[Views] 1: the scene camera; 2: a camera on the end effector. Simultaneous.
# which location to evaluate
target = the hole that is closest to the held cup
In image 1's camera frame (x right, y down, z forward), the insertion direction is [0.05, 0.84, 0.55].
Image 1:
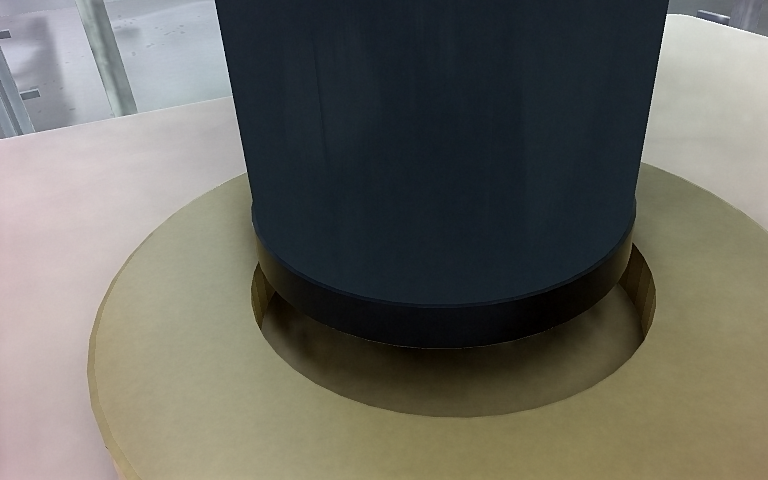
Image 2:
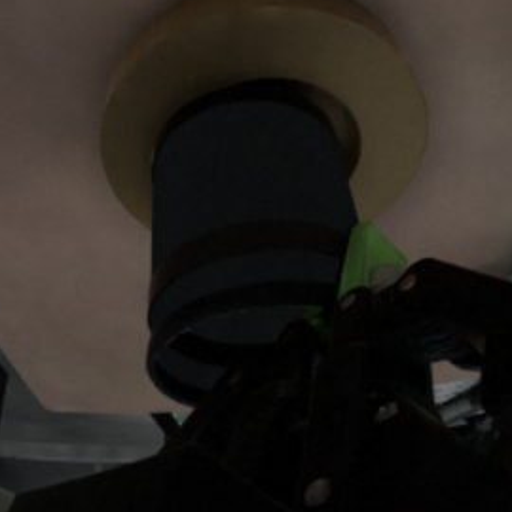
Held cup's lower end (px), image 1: (439, 224)
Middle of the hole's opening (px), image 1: (447, 265)
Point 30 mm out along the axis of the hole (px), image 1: (448, 136)
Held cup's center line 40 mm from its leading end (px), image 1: (437, 47)
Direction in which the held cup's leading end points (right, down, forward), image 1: [0.06, 0.82, 0.57]
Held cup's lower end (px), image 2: (246, 160)
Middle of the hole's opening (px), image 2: (267, 157)
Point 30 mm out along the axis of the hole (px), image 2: (274, 207)
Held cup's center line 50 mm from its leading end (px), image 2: (257, 252)
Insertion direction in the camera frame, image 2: [-0.10, -0.62, 0.78]
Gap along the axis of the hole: 4.2 mm
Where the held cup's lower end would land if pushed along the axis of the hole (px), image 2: (245, 153)
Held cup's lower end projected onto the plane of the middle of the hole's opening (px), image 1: (439, 240)
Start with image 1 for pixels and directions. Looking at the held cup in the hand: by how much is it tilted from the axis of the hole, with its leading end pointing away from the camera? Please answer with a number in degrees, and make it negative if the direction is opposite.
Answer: +1
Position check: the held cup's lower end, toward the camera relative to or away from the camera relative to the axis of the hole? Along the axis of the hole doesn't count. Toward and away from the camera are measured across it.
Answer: Away
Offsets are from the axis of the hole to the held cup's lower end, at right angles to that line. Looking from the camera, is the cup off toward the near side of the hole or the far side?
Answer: Far side
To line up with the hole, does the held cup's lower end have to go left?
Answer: No
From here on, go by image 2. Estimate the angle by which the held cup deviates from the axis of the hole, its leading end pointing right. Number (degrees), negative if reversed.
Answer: -1
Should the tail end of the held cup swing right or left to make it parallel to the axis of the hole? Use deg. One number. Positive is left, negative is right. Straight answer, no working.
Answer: +1
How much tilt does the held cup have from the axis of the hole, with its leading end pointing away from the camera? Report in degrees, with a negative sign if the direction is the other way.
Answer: -1
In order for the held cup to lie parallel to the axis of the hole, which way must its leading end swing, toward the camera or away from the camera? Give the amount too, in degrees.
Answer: Away, 1 degree
